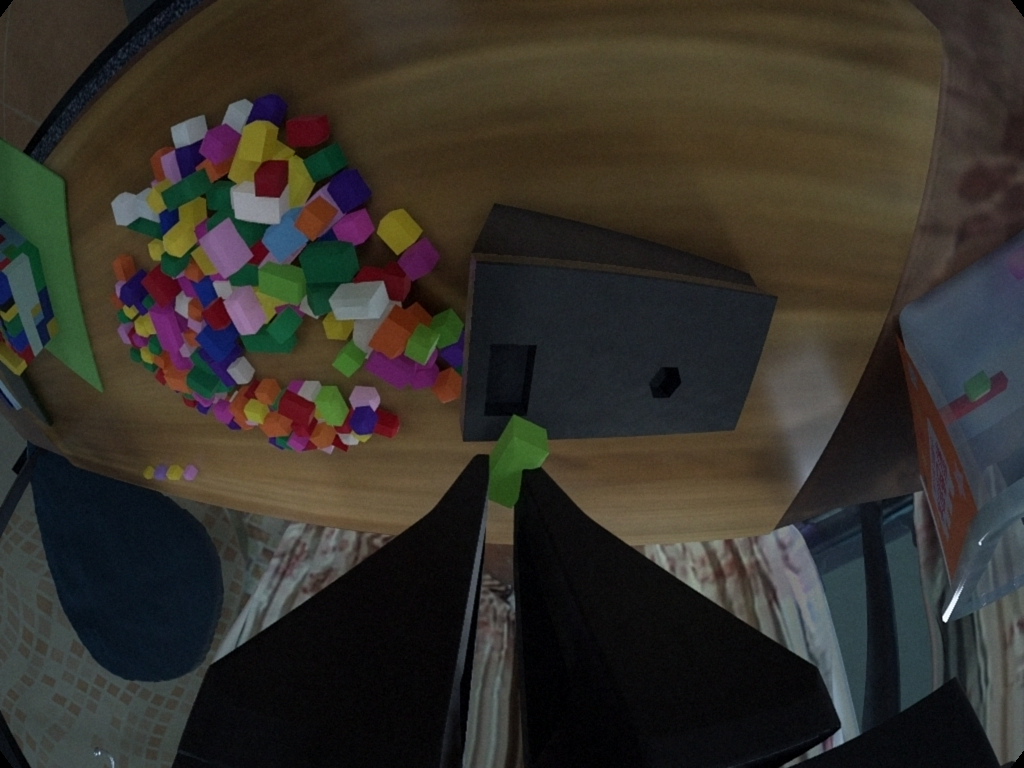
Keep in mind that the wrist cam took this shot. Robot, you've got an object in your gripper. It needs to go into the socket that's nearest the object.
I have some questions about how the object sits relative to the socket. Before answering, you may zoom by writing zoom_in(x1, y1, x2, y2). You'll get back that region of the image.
zoom_in(390, 330, 590, 530)
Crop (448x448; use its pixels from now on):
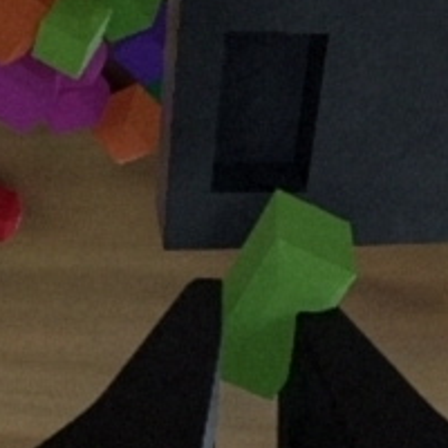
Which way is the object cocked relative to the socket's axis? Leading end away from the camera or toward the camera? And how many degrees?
away, 9°
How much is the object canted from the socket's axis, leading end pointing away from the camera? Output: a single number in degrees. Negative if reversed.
9
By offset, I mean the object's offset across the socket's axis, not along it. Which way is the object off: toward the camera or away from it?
Away from the camera, 9.1 mm.
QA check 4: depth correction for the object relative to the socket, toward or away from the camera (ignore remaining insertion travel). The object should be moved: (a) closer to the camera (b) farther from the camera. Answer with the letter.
a
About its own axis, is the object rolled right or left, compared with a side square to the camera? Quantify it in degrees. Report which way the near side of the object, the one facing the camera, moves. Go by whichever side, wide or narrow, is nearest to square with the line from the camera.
right, 27°
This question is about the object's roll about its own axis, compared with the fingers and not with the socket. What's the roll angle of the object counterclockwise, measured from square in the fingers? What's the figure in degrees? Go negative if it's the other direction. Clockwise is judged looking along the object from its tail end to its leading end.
-23
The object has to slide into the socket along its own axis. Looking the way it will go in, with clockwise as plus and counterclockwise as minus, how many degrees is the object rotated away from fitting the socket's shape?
+22°
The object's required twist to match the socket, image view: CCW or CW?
CCW
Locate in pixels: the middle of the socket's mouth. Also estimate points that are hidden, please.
(268, 115)
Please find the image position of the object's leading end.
(274, 270)
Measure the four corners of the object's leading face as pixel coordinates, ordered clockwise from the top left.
(277, 189), (349, 223), (272, 343), (203, 313)
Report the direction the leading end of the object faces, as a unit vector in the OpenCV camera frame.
[0.01, -0.38, 0.93]
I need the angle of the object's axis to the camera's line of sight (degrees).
31°
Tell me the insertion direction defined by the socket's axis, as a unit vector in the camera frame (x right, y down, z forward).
[-0.20, -0.45, 0.87]
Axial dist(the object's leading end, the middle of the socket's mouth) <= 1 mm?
no
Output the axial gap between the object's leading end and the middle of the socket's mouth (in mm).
13.5 mm
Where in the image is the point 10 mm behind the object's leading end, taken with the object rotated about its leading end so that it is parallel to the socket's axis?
(296, 333)
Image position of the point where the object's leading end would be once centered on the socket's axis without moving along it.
(296, 180)
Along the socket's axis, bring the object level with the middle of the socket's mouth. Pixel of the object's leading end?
(250, 199)
